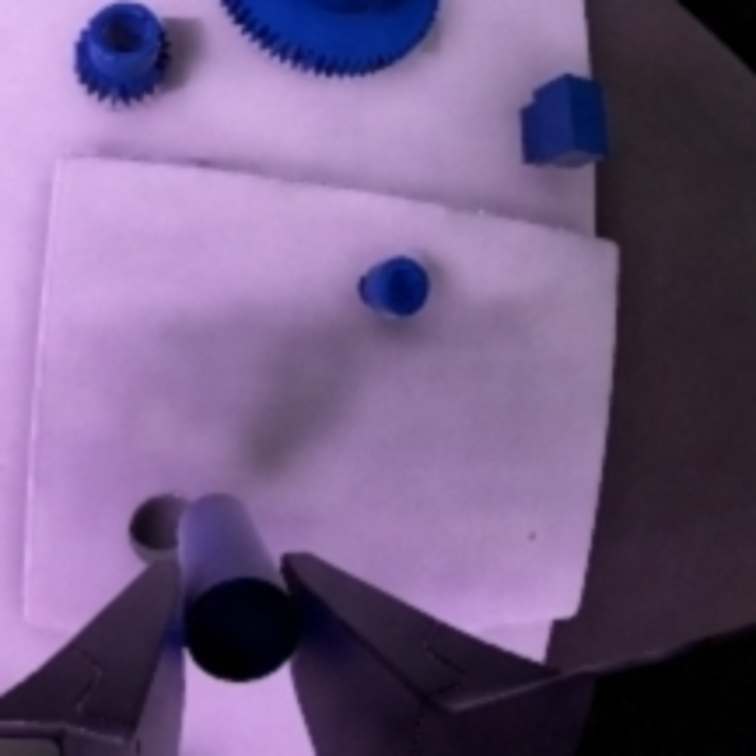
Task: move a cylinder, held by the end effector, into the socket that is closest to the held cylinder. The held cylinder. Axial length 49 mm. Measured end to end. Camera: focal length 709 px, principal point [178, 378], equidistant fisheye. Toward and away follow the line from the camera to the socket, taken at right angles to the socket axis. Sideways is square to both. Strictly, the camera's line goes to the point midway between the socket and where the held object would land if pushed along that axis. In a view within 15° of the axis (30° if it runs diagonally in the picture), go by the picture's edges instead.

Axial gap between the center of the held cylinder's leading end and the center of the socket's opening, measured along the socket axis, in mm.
Unclear from this far: about 8 to 24 mm. A closer look would settle it.

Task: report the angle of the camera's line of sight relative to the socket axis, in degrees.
16

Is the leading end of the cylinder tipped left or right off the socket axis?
Right

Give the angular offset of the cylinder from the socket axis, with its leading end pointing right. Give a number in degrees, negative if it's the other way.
6

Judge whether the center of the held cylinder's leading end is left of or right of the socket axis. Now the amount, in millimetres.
9.2 mm right

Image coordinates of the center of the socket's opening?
[167, 531]

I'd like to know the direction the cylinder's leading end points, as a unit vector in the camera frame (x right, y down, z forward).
[-0.01, -0.06, 1.00]

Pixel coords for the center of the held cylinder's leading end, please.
[217, 531]

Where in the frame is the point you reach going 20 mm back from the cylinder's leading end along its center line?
[225, 562]

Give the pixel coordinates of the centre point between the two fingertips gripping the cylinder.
[222, 588]

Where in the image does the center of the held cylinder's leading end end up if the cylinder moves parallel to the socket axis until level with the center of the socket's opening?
[203, 512]

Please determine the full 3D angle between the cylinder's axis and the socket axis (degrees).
7
